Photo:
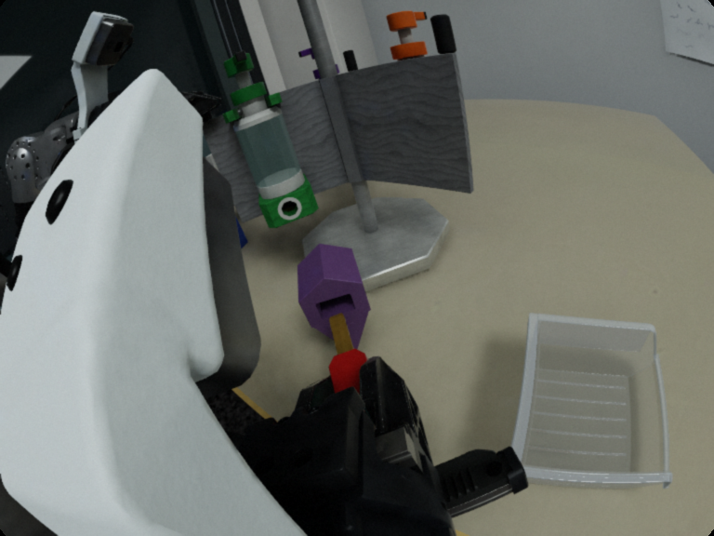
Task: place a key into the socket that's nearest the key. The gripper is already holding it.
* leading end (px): (336, 315)
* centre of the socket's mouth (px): (335, 306)
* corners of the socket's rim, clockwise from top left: (315, 304), (350, 293), (355, 309), (322, 319)
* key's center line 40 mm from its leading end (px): (351, 374)
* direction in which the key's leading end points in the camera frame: [-0.24, -0.64, 0.73]
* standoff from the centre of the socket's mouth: 15.1 mm
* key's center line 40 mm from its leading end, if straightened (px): (346, 369)
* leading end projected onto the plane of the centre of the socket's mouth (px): (333, 299)
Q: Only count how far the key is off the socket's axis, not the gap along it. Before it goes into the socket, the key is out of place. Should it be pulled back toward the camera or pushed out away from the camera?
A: Pushed out
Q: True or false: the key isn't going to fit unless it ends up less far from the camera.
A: False
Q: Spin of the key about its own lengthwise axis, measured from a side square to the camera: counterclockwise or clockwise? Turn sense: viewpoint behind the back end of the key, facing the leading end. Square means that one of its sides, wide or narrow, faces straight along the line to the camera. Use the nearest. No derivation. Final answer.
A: counterclockwise
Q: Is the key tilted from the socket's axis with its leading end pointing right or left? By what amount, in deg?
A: left, 3.5 degrees
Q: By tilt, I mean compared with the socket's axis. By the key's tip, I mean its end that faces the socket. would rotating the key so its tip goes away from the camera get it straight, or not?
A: yes
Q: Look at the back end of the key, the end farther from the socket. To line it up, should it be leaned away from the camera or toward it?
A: Toward it
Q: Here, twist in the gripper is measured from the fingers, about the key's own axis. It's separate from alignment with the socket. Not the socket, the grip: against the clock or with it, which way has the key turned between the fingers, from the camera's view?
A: with
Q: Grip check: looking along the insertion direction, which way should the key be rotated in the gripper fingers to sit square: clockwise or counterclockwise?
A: Counterclockwise
